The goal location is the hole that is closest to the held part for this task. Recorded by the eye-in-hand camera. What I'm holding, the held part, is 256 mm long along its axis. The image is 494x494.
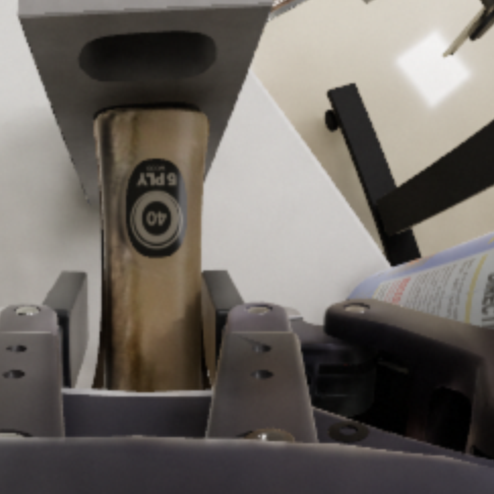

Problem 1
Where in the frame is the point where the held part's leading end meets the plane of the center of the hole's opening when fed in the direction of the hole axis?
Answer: (150, 105)
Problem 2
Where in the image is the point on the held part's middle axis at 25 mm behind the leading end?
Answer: (150, 205)
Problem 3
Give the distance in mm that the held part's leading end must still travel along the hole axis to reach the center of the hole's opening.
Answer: 4.8 mm
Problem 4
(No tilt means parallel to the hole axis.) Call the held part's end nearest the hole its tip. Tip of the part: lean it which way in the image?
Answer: Left
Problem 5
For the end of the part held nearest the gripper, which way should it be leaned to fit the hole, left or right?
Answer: right
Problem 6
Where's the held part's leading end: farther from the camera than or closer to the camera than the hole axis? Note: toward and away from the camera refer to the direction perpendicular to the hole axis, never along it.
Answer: closer
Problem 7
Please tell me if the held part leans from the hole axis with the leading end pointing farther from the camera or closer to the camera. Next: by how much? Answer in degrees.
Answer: 0.4 deg farther
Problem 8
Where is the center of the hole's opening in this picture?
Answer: (146, 119)
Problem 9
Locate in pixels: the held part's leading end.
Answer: (151, 120)
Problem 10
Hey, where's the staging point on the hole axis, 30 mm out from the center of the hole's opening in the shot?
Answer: (152, 214)
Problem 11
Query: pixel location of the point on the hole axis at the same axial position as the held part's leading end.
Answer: (147, 134)
